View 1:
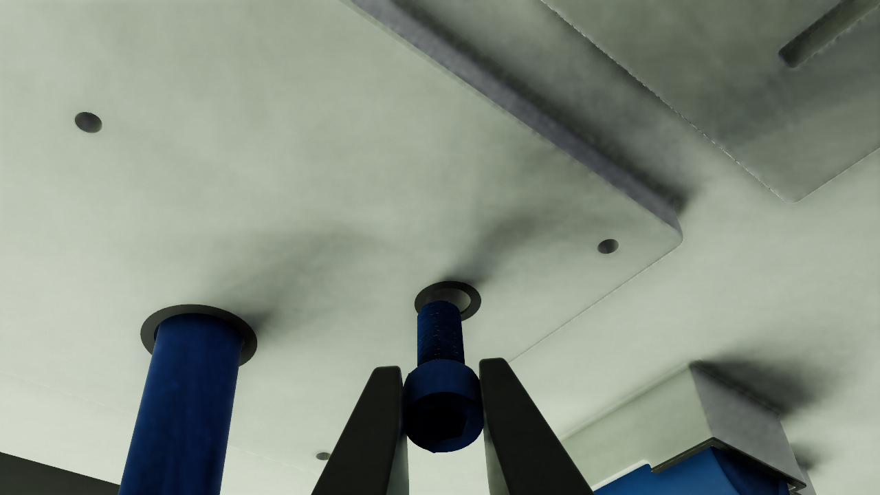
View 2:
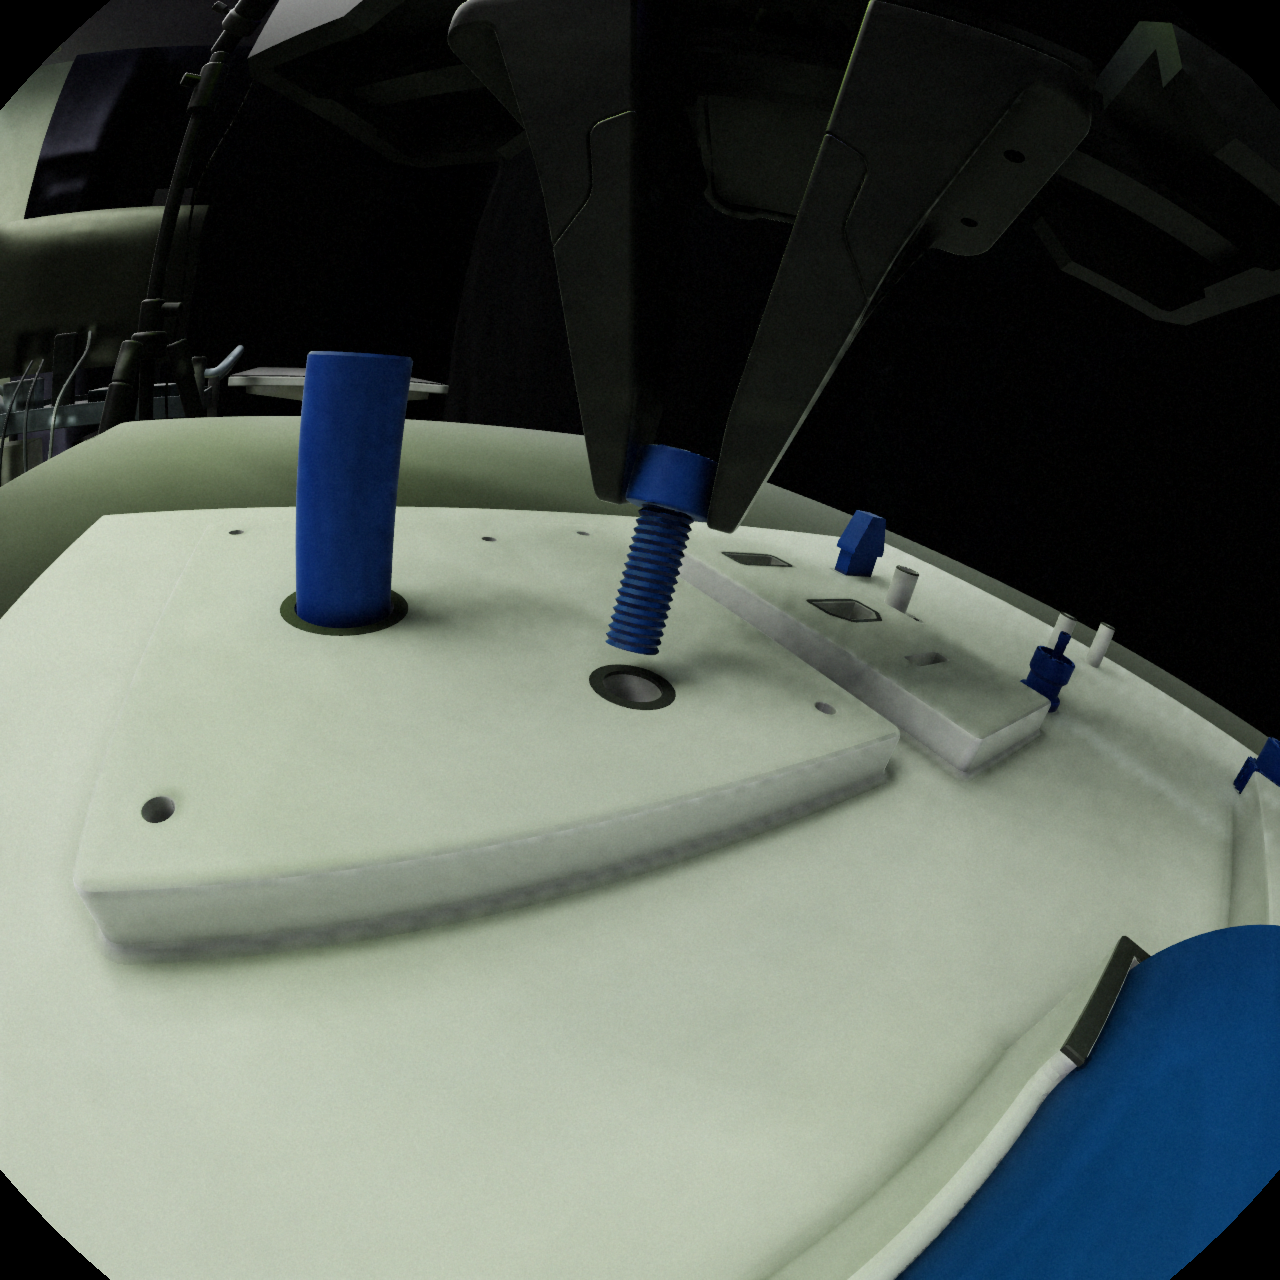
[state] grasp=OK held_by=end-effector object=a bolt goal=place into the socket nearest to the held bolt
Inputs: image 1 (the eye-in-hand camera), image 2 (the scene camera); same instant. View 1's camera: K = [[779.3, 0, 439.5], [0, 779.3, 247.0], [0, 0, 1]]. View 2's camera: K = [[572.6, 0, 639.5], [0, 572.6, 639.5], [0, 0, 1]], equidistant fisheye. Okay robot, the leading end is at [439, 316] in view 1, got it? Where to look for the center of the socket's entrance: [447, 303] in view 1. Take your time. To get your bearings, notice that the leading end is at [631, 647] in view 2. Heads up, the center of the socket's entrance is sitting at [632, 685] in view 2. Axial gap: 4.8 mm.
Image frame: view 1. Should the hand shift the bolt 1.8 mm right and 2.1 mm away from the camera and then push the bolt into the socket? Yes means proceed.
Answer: No. Tilt the bolt's rear end 16.2° away from the camera, pivoting on its leading end. Then make that move, and guide it straight in.
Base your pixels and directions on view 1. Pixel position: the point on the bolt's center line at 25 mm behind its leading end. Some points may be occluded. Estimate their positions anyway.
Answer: [442, 408]
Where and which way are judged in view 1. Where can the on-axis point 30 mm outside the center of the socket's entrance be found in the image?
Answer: [459, 443]
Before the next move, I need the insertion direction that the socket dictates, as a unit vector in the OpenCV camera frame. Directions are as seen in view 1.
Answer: [-0.06, -0.72, 0.69]
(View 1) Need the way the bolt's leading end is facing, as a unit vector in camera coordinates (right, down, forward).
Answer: [-0.03, -0.50, 0.87]
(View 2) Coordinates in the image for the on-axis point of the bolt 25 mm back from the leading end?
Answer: [675, 479]
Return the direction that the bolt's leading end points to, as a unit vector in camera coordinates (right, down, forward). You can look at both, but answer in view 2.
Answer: [-0.25, 0.96, 0.13]
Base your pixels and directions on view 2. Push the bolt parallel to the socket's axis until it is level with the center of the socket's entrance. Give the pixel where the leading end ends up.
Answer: [625, 676]
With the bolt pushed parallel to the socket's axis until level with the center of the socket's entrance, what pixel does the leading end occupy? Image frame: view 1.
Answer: [437, 296]
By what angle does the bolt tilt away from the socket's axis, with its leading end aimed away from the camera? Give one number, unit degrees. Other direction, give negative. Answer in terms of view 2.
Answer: -16.1
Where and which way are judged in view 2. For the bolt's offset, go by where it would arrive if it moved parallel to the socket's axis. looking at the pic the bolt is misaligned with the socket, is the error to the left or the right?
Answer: to the left
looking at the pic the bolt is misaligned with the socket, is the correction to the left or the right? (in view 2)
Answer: to the right
